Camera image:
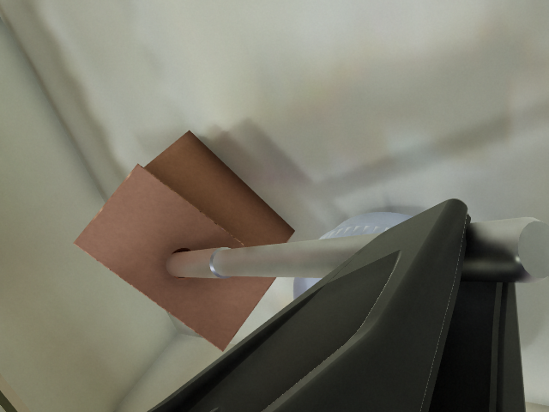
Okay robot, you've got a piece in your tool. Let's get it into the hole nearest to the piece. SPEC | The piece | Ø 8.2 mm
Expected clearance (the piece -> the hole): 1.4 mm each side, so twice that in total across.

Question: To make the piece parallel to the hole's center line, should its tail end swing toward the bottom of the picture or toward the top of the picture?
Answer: down
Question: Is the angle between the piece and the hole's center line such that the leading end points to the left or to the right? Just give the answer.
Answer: left
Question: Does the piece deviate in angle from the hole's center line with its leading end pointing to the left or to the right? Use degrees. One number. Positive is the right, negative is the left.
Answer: -11
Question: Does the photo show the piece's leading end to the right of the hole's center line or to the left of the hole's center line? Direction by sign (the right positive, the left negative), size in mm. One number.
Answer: -2
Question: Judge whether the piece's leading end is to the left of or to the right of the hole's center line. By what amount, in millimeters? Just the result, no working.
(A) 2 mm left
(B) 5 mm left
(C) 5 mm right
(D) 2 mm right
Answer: A
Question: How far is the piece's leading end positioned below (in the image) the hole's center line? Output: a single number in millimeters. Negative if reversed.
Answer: 0
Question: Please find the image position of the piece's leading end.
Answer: [177, 264]
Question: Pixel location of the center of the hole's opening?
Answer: [184, 264]
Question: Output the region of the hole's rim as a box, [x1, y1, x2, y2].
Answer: [167, 248, 200, 280]
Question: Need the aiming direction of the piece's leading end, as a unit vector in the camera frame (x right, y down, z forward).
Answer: [-0.40, 0.10, 0.91]
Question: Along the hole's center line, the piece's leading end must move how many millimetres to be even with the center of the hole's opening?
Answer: Can't tell exactly when looking along the axis: probably 0 to 4 mm. A side view would help.
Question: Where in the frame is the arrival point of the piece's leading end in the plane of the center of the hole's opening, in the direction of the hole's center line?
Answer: [177, 264]
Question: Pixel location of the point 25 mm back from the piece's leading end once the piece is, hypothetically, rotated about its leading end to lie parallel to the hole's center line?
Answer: [182, 268]
